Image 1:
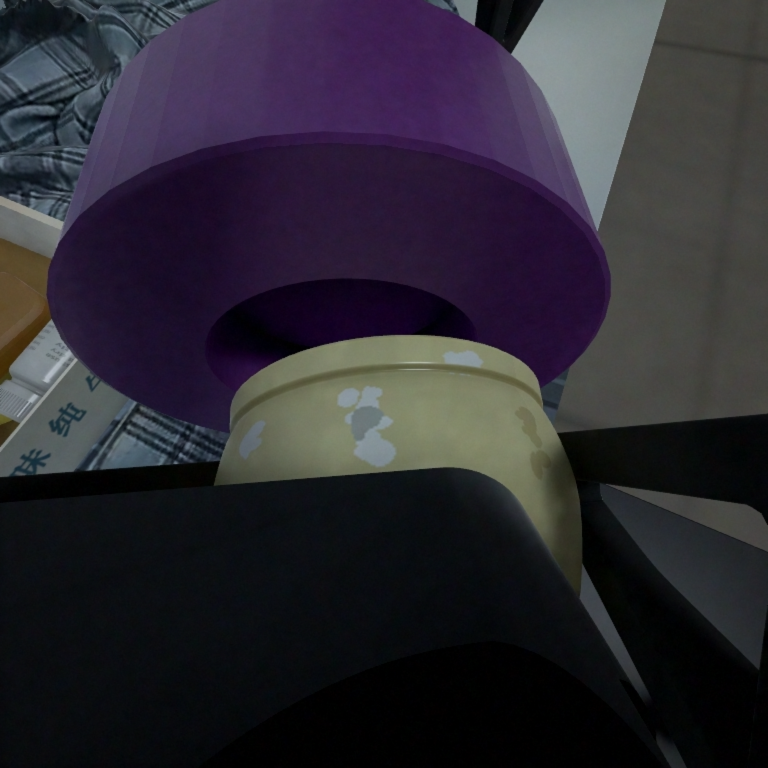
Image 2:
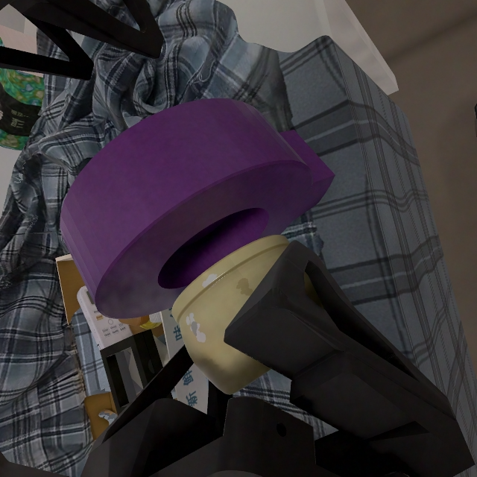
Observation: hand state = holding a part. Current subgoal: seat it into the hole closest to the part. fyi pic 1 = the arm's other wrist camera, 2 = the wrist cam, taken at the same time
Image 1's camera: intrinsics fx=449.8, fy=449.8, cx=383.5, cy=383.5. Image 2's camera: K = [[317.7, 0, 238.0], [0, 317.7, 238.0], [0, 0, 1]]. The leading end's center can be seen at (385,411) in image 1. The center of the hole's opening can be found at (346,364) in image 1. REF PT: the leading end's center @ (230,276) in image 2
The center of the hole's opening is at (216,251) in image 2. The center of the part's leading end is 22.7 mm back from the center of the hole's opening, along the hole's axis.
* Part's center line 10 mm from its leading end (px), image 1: (389,451)
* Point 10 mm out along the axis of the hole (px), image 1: (347,395)
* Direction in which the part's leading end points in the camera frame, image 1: [-0.07, -0.90, 0.44]
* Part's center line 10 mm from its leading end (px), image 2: (241,291)
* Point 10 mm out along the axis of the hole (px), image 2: (225,264)
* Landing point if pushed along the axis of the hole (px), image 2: (208,242)
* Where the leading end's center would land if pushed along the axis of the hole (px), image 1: (379,331)
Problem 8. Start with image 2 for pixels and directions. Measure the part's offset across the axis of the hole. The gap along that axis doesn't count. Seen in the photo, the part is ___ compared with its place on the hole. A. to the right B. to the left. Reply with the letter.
B
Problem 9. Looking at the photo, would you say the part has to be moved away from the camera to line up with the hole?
Yes
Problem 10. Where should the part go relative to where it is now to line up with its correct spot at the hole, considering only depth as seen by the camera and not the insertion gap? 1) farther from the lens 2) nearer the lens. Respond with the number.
1
